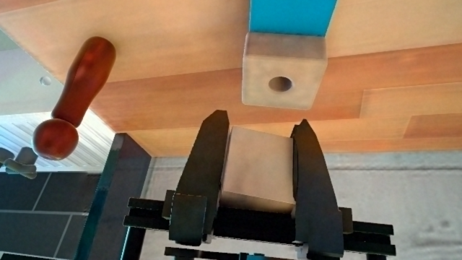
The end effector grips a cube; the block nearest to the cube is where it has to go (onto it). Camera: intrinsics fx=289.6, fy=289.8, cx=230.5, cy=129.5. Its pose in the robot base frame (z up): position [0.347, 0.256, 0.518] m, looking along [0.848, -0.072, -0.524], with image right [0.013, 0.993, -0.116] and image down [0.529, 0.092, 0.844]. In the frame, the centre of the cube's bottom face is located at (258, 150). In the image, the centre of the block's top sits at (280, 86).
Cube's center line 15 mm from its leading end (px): (256, 180)
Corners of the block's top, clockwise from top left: (242, 55), (329, 62), (311, 111), (241, 105)
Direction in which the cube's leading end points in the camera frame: [0.12, -0.80, 0.58]
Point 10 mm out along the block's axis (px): (279, 106)
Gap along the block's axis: 14 mm
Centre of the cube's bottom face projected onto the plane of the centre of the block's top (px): (260, 124)
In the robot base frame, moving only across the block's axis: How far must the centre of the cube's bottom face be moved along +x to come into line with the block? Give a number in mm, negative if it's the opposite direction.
-28
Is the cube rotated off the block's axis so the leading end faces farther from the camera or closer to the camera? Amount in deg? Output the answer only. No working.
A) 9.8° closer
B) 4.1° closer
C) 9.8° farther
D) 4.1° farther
D
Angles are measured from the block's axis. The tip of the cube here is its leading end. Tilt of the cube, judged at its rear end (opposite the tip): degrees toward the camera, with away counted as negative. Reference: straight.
4.1°
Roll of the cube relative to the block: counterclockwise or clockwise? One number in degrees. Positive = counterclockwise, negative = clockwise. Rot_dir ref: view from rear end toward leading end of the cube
-10.8
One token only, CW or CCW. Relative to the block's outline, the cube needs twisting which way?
CCW
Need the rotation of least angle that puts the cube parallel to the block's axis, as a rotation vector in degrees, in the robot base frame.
[0, 4, 0]
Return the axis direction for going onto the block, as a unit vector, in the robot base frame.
[0.00, 0.00, -1.00]
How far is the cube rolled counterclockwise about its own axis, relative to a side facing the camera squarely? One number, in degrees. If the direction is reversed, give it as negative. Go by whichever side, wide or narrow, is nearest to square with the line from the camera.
-12.7
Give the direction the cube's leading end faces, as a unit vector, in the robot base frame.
[0.07, 0.00, -1.00]
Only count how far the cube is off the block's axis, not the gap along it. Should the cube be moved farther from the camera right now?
No
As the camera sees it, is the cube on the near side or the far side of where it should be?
the far side
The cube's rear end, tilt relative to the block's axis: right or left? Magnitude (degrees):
0.2° right
